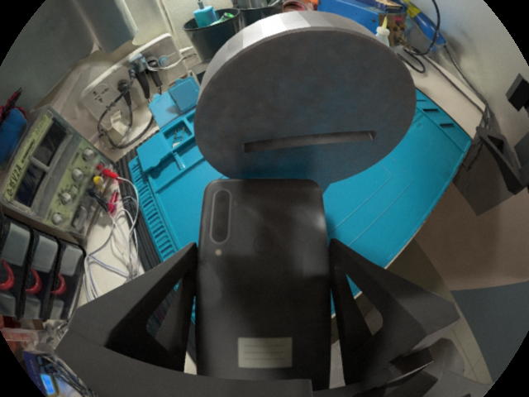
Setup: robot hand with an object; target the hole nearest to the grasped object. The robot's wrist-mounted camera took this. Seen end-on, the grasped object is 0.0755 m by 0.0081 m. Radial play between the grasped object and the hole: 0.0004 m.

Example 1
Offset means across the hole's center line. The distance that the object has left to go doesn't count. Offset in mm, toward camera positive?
-27.2 mm
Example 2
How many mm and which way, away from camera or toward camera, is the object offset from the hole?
27.2 mm away from the camera.
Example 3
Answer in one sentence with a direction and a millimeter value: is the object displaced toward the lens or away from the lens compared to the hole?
It is displaced 27.2 mm away from the lens.
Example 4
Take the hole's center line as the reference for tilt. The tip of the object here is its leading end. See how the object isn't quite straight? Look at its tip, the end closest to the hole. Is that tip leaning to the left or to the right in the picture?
Right
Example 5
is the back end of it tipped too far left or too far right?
left
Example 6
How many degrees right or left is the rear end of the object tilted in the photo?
5° left.
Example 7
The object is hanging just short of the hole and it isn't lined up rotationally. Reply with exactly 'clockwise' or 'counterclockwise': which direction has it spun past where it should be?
clockwise
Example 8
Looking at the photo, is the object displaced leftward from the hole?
Yes
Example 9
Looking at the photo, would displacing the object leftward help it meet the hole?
No
